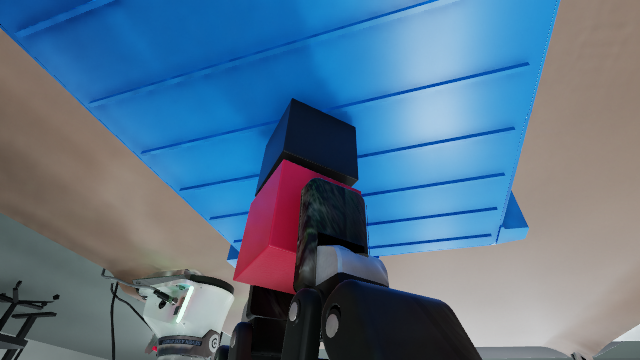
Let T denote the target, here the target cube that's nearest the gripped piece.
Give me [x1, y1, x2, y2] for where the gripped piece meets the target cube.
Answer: [190, 60, 410, 280]
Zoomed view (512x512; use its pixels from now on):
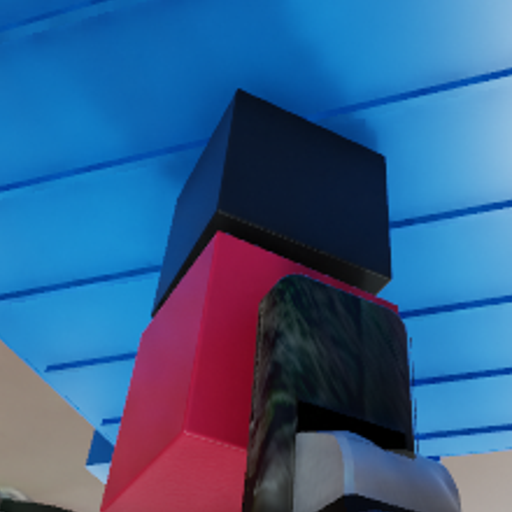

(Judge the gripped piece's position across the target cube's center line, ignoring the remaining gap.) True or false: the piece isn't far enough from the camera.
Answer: True

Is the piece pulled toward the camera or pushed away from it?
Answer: pulled

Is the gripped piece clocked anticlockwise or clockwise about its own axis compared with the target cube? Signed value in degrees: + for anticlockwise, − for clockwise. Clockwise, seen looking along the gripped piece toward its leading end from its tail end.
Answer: -2.3

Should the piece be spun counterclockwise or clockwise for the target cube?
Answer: Counterclockwise

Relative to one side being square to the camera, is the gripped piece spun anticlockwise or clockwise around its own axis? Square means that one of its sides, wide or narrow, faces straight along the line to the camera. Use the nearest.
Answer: Clockwise

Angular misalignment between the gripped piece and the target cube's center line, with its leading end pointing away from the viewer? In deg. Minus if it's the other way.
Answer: -1.5

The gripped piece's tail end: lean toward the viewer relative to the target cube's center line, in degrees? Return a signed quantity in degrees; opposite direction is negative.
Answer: -1.5

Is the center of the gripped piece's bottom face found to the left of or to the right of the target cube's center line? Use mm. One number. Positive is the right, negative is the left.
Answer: 0

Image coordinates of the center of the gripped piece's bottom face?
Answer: (264, 319)

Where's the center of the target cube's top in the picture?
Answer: (266, 300)

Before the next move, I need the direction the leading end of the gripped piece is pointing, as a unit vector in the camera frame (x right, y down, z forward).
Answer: [0.05, -0.78, 0.63]

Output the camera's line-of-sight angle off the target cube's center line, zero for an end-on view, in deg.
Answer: 51.6

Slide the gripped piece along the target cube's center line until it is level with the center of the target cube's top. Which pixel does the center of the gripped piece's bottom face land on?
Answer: (267, 291)
